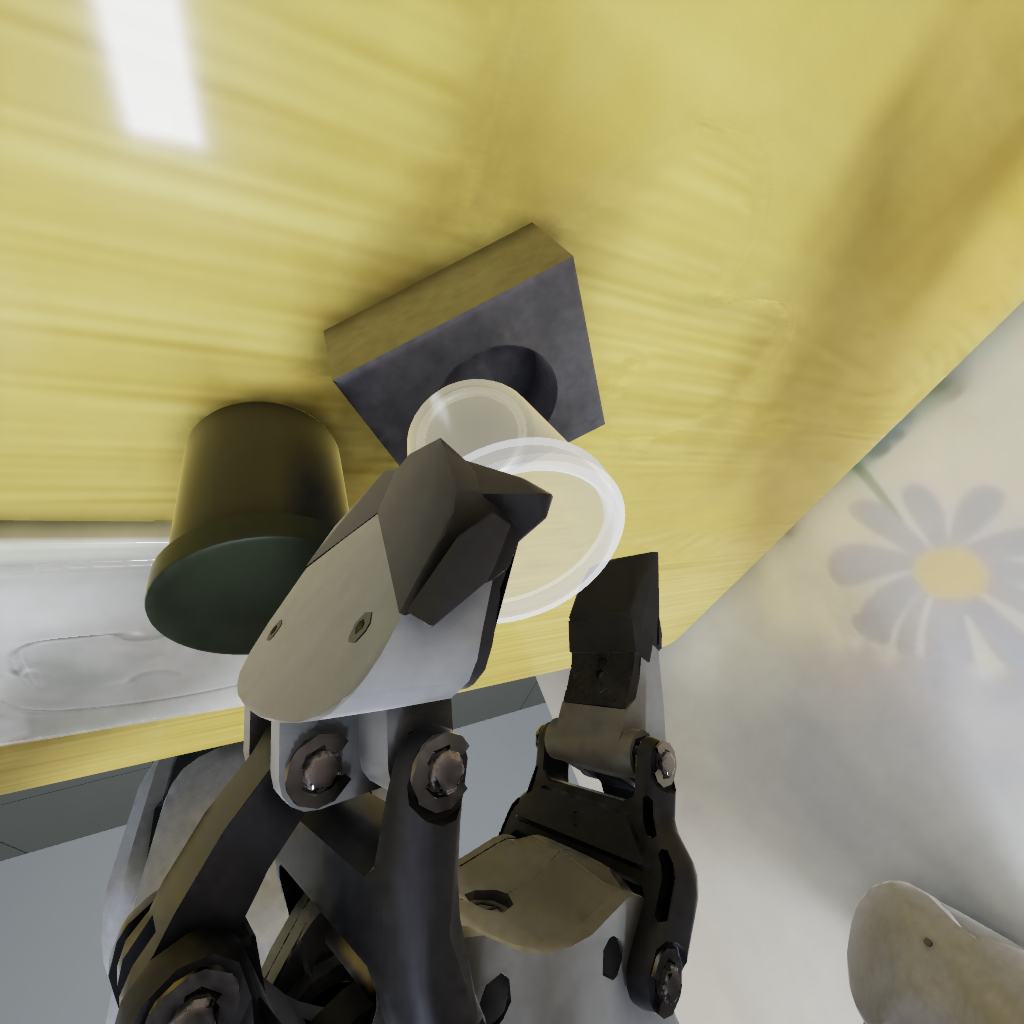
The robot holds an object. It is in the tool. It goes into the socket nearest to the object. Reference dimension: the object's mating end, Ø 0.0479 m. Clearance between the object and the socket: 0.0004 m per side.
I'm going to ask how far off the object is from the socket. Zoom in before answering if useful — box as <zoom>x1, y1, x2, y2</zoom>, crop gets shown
<zoom>210, 280, 640, 710</zoom>
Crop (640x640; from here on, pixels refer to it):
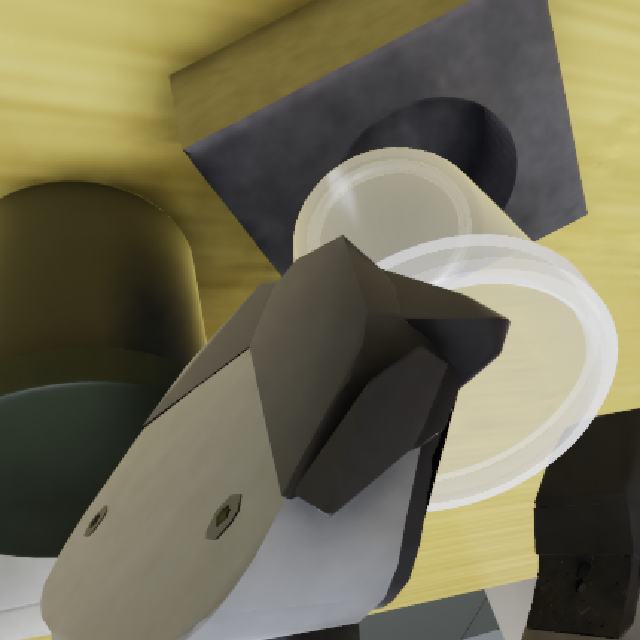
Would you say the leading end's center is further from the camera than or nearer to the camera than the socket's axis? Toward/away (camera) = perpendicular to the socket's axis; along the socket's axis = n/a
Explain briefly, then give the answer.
Leading end at (389, 234), socket at (428, 189)
Gap along the axis ≈ 14.9 mm
Pushed straight in, it lands at (372, 198)
Its miss has a component of 18.7 px nearer to the camera
Scale that way ≈ 3.24 px/mm
Offset = 18.7 / 3.24 = 5.8 mm
So: Nearer
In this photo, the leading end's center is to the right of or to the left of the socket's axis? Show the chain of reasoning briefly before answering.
Leading end at (389, 234), socket at (428, 189)
Gap along the axis ≈ 14.9 mm
Pushed straight in, it lands at (372, 198)
Its miss has a component of 53.6 px to the left
Scale that way ≈ 4.03 px/mm
Offset = 53.6 / 4.03 = 13.3 mm
So: Left
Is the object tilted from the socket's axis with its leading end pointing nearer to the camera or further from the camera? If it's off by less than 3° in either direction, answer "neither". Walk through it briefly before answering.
Leading end at (389, 234)
50 mm back along its center line: (452, 376)
If it were straight, that would be at (467, 397)
The difference has a component of 23.3 px nearer to the camera
At about 3.17 px/mm, that's 23.3 / 3.17 = 7.4 mm
Its tail end leans asin(7.4 / 50) = 9° that way, so its leading end points further from the camera
So: Further
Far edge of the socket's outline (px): (458, 251)
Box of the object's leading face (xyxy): [294, 144, 478, 310]
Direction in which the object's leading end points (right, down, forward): [-0.29, -0.62, 0.73]
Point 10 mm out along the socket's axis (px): (441, 212)
